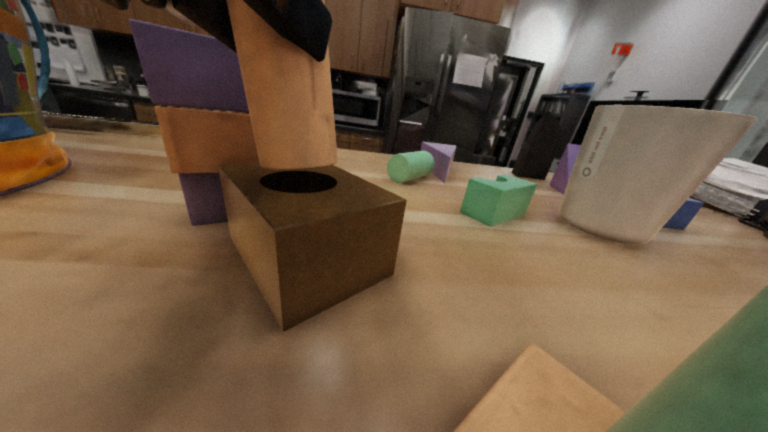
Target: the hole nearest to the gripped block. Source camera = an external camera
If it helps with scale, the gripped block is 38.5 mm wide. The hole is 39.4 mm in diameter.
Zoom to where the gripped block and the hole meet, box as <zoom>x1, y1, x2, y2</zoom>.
<zoom>180, 0, 520, 340</zoom>
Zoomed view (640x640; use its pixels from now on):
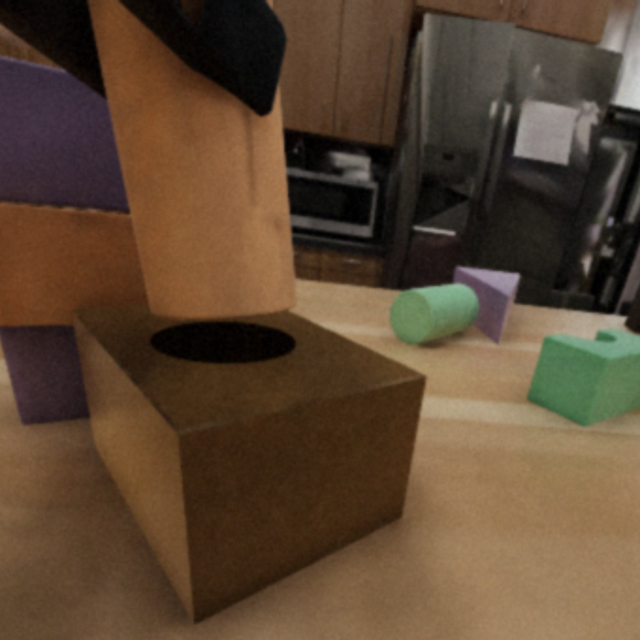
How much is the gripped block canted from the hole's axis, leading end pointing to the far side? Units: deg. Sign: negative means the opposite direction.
-6
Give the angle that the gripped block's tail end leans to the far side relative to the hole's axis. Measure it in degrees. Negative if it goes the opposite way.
6
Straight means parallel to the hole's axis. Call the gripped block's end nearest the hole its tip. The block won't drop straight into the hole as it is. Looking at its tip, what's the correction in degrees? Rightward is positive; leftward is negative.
-6°
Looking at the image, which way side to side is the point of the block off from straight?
Right
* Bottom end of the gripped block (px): (227, 307)
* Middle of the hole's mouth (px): (226, 339)
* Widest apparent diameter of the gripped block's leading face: 146 px
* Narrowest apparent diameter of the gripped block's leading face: 20 px
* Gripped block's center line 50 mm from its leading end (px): (198, 94)
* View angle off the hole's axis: 72°
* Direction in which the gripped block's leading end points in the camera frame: [0.01, 0.93, 0.37]
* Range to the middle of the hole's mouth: 13.5 cm
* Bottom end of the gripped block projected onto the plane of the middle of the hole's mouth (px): (228, 339)
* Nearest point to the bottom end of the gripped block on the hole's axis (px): (225, 307)
